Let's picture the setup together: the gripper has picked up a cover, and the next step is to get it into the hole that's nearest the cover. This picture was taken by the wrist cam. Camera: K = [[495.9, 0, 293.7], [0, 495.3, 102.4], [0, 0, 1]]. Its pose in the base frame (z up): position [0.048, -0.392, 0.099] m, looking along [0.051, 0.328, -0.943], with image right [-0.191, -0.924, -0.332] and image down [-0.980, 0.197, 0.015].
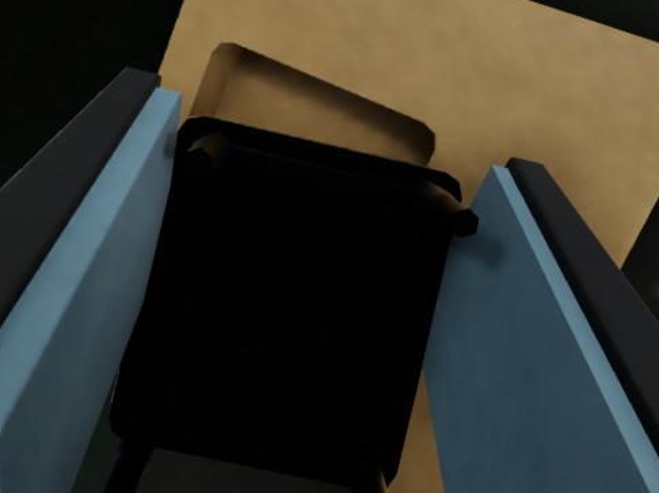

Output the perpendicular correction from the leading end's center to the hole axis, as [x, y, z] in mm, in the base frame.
[10.6, 7.1, 0.0]
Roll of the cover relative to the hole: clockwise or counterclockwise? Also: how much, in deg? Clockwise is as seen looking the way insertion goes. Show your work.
Across its leading end, its midline runs from [144, 265] to [425, 328]
Matched to the hole, that would run from [152, 242] to [418, 350]
So it's rolled about 9° counterclockwise
Final answer: counterclockwise, 9°
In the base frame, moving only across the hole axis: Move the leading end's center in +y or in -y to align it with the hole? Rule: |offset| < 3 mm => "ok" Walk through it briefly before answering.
Move right ≈ -9.1 mm, along [-0.20, -0.98, 0.00]
Move down in the image ≈ -8.9 mm, along [-0.98, 0.20, 0.00]
y: -9.1 × -0.98 + -8.9 × 0.2 = 7.1 mm
Final answer: +y
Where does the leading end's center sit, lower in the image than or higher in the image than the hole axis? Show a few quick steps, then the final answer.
Leading end at [287, 297], hole at [271, 202]
Gap along the axis ≈ 17.0 mm
Pushed straight in, it lands at [321, 258]
Its miss has a component of 51.4 px down in the image
Scale that way ≈ 5.75 px/mm
Offset = 51.4 / 5.75 = 8.9 mm
Final answer: lower
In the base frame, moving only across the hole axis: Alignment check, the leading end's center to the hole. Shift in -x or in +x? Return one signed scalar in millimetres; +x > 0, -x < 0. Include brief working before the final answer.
Move right ≈ -9.1 mm, along [-0.20, -0.98, 0.00]
Move down in the image ≈ -8.9 mm, along [-0.98, 0.20, 0.00]
x: -9.1 × -0.2 + -8.9 × -0.98 = 10.5 mm
Final answer: 10.5
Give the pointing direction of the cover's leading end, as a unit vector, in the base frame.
[0.06, 0.37, -0.93]
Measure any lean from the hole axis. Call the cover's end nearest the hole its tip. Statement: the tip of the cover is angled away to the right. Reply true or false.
false
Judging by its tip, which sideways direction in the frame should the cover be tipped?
Right
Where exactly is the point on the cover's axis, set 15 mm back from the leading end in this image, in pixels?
[291, 352]
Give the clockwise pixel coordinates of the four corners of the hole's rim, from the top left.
[218, 34], [443, 131], [329, 382], [135, 259]
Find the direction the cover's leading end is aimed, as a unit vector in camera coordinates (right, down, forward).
[-0.04, 0.00, 1.00]
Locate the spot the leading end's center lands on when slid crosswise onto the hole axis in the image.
[227, 226]
